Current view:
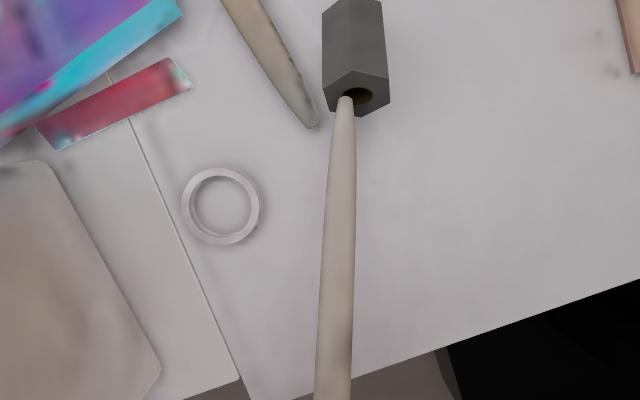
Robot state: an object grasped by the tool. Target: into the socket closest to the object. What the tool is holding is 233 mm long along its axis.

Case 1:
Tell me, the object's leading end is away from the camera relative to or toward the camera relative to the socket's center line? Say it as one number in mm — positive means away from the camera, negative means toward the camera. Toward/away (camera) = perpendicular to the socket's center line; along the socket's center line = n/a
-0.7
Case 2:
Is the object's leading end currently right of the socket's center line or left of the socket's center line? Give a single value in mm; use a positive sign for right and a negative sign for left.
-6.2
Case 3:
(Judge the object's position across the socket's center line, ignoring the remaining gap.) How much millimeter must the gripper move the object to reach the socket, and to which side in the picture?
6.2 mm to the right
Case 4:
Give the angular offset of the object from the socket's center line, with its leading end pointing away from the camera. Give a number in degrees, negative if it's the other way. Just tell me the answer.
-4
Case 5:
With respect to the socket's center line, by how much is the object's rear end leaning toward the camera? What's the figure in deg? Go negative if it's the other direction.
-4
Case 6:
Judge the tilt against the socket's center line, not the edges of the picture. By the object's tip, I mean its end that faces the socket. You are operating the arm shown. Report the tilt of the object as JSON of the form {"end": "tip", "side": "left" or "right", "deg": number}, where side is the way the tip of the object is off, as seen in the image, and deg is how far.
{"end": "tip", "side": "right", "deg": 4}
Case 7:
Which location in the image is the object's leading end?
(345, 98)
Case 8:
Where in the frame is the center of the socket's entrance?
(357, 96)
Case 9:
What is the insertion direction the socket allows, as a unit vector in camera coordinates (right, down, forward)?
[0.00, -0.92, 0.40]
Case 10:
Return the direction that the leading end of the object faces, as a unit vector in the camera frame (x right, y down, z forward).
[0.06, -0.95, 0.32]
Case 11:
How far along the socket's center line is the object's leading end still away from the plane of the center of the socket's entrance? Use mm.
1.2 mm
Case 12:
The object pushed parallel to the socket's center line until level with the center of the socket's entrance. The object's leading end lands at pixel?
(345, 96)
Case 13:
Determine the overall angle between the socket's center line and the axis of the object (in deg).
6 degrees
